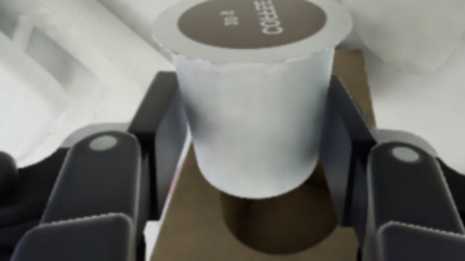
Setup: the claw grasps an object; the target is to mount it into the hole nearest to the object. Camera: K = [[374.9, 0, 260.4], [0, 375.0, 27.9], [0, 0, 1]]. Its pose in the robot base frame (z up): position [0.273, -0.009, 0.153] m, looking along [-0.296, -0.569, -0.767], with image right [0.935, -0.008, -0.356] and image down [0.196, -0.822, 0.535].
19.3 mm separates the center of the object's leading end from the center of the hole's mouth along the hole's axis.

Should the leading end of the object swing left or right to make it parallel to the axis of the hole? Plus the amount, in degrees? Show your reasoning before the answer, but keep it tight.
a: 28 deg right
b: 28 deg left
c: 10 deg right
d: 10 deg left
Leading end at (257, 151)
30 mm back along its center line: (254, 65)
If it were straight, that would be at (237, 75)
The difference has a component of 18.6 px right
At about 3.69 px/mm, that's 18.6 / 3.69 = 5.0 mm
Its rear end leans asin(5.0 / 30) = 10° that way, so its leading end points left
=> c
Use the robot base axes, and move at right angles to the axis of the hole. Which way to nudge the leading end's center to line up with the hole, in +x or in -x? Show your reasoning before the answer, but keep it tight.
Move right ≈ 4.8 mm, along [0.84, 0.15, -0.52]
Move away from the camera ≈ -0.7 mm, along [-0.52, -0.09, -0.85]
x: 4.8 × 0.84 + -0.7 × -0.52 = 4.4 mm
=> +x
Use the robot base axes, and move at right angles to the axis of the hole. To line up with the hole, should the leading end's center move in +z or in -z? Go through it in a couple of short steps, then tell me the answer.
Move right ≈ 4.8 mm, along [0.84, 0.15, -0.52]
Move away from the camera ≈ -0.7 mm, along [-0.52, -0.09, -0.85]
z: 4.8 × -0.52 + -0.7 × -0.85 = -1.9 mm
=> -z
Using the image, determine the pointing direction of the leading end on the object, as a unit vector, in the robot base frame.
[0.09, -0.98, 0.18]
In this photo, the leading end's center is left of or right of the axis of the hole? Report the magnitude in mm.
left, 4.8 mm
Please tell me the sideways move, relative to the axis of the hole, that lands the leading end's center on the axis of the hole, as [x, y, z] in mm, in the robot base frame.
[4.4, 0.8, -1.9]
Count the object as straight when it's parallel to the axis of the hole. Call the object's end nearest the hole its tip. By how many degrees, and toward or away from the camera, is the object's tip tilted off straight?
6 degrees, toward the camera.
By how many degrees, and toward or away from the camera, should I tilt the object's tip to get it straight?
6 degrees, away from the camera.
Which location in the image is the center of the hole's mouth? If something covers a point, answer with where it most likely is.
(282, 188)
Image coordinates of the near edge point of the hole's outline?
(299, 251)
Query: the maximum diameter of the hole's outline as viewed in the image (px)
130 px
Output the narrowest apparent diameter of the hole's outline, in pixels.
114 px
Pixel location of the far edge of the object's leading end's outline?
(248, 115)
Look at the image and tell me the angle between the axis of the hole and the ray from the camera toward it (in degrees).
36 deg
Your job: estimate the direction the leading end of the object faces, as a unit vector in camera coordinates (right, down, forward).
[0.03, 0.92, 0.39]
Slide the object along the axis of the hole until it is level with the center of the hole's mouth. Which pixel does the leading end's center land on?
(268, 190)
